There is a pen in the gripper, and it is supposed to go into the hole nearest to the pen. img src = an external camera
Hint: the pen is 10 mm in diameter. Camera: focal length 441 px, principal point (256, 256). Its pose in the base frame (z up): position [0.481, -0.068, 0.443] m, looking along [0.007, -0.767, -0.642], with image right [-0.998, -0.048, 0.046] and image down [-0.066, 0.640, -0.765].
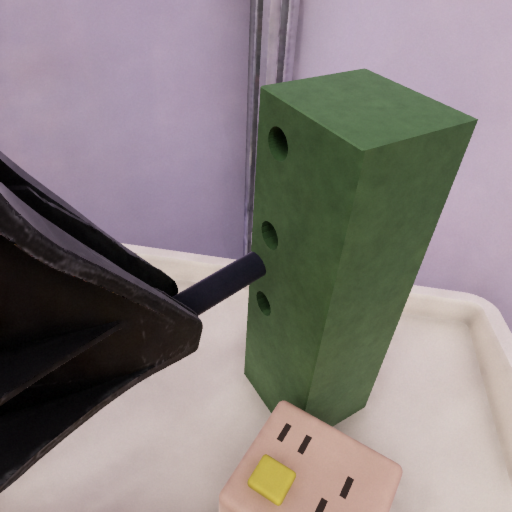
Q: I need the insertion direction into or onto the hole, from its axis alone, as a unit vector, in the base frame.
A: [-0.83, -0.56, 0.00]
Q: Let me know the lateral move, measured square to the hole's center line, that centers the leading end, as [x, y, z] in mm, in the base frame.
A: [4.8, -7.1, 3.1]
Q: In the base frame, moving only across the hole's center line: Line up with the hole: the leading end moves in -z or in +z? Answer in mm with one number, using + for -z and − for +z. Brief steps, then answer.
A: Move down in the image ≈ -8.3 mm, along [-0.40, 0.58, -0.71]
Move away from the camera ≈ 3.9 mm, along [0.40, -0.59, -0.70]
z: -8.3 × -0.71 + 3.9 × -0.7 = 3.2 mm
Final answer: -3.2
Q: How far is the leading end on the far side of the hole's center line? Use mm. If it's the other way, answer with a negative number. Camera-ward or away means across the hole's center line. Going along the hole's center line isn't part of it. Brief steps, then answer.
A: Leading end at (257, 263), hole at (269, 235)
Gap along the axis ≈ 10.5 mm
Pushed straight in, it lands at (281, 254)
Its miss has a component of 4.9 px towards the camera
Scale that way ≈ 1.26 px/mm
Offset = 4.9 / 1.26 = 3.9 mm
Final answer: -3.9
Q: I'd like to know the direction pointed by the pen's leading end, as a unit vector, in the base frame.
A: [-0.75, -0.65, 0.12]
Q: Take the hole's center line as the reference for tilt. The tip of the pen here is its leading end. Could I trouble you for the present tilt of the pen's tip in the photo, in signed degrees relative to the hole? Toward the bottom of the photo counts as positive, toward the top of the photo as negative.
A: -9°
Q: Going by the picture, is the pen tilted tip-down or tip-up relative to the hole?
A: tip-up
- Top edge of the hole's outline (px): (264, 221)
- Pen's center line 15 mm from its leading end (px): (223, 283)
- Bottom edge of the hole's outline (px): (274, 250)
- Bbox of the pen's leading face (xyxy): [249, 251, 266, 275]
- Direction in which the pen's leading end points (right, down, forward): [0.79, -0.46, 0.41]
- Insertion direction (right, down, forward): [0.85, -0.31, 0.43]
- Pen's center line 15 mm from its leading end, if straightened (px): (220, 277)
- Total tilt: 10°
